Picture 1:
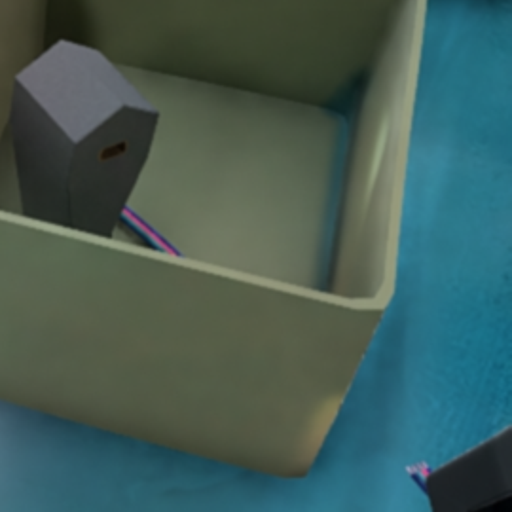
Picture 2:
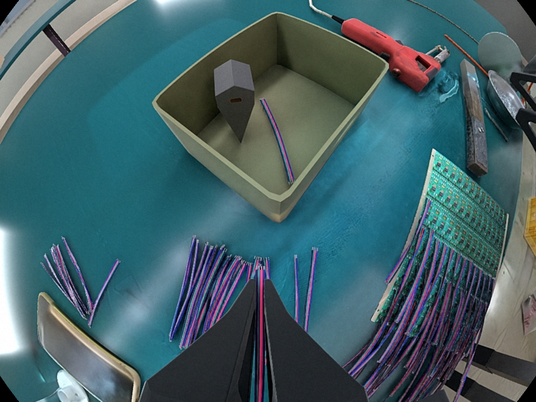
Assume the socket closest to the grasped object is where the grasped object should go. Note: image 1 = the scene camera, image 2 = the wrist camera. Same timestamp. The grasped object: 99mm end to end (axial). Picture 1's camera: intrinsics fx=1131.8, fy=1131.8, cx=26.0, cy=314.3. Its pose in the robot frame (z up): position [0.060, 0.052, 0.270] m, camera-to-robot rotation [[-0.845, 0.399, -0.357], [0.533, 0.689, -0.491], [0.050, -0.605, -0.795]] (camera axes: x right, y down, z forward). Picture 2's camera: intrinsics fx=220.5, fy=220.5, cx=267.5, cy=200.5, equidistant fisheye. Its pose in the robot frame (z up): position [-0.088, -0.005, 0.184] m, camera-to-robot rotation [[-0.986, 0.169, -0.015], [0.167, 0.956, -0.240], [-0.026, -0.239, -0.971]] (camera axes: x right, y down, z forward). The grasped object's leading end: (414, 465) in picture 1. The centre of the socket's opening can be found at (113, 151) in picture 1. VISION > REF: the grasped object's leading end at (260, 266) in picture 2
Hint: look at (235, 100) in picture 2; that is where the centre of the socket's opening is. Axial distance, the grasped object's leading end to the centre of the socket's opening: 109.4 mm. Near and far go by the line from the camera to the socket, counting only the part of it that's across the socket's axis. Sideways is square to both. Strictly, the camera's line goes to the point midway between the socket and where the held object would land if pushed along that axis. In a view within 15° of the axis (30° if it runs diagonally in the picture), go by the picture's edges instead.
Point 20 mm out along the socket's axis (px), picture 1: (159, 200)
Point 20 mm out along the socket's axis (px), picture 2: (238, 123)
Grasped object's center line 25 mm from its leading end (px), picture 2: (258, 313)
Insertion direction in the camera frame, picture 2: [-0.17, -0.96, 0.24]
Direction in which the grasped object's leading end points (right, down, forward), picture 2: [0.02, -0.90, 0.43]
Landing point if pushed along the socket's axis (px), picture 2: (235, 97)
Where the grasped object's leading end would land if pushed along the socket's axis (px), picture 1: (115, 142)
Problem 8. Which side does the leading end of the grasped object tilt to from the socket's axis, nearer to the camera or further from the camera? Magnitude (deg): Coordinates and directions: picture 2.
11° further
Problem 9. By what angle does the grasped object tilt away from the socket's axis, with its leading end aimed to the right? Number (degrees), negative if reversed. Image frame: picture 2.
11
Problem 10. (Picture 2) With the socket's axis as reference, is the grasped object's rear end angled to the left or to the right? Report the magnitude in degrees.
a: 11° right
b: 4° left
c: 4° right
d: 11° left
d
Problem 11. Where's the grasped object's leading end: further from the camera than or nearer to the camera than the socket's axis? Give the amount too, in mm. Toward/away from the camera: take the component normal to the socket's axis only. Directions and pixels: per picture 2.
2.8 mm nearer
